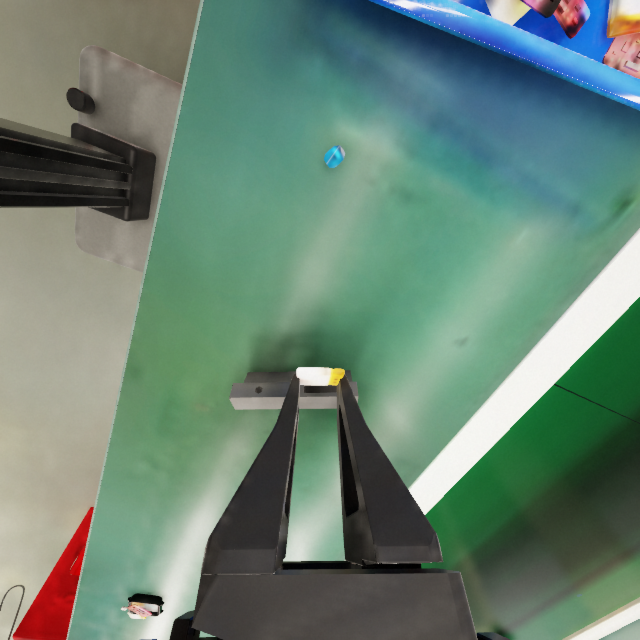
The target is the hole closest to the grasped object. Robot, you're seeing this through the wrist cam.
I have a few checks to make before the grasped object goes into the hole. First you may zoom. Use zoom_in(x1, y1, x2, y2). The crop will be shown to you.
zoom_in(230, 350, 360, 480)
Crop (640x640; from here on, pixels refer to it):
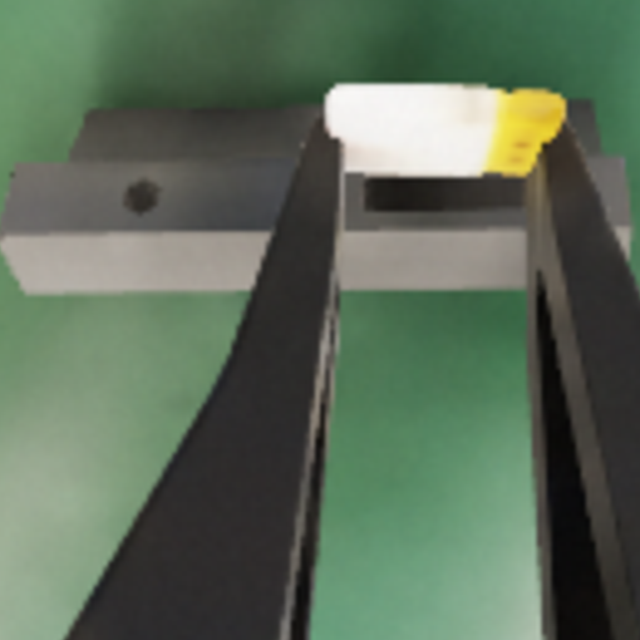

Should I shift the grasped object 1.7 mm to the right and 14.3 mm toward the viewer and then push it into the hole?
No. That move goes the wrong way. Swing the grasped object's rear end 4 deg to the left and 15 deg away from the viewer, pivoting on its leading end. Shift the grasped object 1.7 mm to the right and 14.3 mm away from the viewer. Then slide it straight in.

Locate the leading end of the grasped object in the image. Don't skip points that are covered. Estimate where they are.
(436, 162)

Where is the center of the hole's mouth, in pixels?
(451, 193)

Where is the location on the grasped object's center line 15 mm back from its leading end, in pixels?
(443, 120)

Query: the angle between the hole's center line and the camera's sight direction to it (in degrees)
30

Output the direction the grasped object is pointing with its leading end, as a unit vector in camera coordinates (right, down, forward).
[-0.05, 0.49, 0.87]

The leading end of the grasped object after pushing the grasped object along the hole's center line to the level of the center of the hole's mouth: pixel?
(441, 291)
